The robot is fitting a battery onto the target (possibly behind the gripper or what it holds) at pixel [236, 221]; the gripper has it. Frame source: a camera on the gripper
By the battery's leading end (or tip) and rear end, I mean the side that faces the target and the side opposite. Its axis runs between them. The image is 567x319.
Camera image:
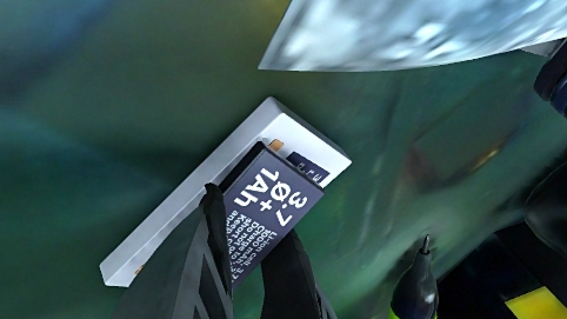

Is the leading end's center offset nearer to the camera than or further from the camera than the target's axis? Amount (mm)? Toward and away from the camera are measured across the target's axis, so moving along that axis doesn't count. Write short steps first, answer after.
Leading end at x=238, y=221, target at x=236, y=221
Gap along the axis ≈ 7.3 mm
Pushed straight on, it lands at x=229, y=205
Its miss has a component of 17.7 px nearer to the camera
Scale that way ≈ 1.47 px/mm
Offset = 17.7 / 1.47 = 12.0 mm
So: nearer, 12.0 mm
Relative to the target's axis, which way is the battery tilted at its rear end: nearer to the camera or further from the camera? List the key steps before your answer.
Leading end at x=238, y=221
10 mm back along its center line: x=249, y=241
If it were straight, that would be at x=251, y=246
The difference has a component of 4.0 px nearer to the camera
At about 1.42 px/mm, that's 4.0 / 1.42 = 2.8 mm
Its rear end leans asin(2.8 / 10) = 16° that way, so its leading end points further from the camera
So: nearer
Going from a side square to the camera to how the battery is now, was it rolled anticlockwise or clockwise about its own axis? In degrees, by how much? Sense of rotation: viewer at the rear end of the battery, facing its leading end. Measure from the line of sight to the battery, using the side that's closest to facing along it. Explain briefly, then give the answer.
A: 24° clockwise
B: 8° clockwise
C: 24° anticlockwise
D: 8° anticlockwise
Across its leading end, its midline runs from x=187, y=277 to x=291, y=163
Square to the camera, that would run from x=167, y=263 to x=306, y=182
So it's rolled about 24° anticlockwise
So: C
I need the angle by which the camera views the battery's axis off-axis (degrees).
44°
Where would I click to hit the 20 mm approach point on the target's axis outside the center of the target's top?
x=261, y=267
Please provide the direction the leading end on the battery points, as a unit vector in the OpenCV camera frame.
[-0.40, -0.52, 0.76]
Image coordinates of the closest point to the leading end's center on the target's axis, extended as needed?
x=245, y=237
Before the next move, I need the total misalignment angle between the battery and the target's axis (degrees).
16°
